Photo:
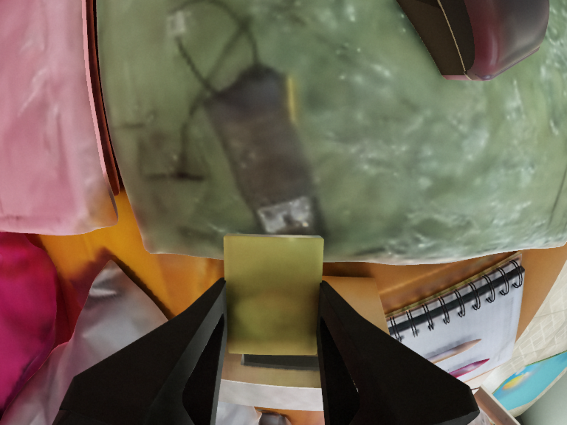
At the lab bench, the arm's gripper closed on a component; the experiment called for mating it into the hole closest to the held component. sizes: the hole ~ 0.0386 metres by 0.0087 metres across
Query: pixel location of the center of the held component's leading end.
(272, 351)
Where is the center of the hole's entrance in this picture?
(282, 361)
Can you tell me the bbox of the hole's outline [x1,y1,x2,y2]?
[240, 350, 323, 371]
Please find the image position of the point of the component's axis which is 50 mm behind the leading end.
(274, 237)
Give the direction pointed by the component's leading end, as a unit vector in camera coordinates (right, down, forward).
[-0.02, 1.00, 0.06]
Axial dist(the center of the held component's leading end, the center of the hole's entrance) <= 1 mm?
no
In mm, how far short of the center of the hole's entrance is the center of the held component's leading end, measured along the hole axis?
12.6 mm
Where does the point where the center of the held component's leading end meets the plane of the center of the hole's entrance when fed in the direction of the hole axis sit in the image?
(272, 366)
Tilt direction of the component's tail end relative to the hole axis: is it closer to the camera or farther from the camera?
farther
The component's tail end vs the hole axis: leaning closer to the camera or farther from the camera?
farther
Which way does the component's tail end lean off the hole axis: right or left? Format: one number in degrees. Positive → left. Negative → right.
1.4
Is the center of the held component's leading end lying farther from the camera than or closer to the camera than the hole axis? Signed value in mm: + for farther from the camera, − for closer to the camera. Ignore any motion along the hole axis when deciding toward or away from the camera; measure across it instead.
-2.9
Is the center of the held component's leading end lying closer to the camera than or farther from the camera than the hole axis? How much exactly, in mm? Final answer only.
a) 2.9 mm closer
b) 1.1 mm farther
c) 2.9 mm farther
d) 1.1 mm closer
a
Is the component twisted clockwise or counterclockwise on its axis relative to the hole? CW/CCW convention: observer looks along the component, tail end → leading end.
counterclockwise
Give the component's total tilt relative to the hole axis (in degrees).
23.4°
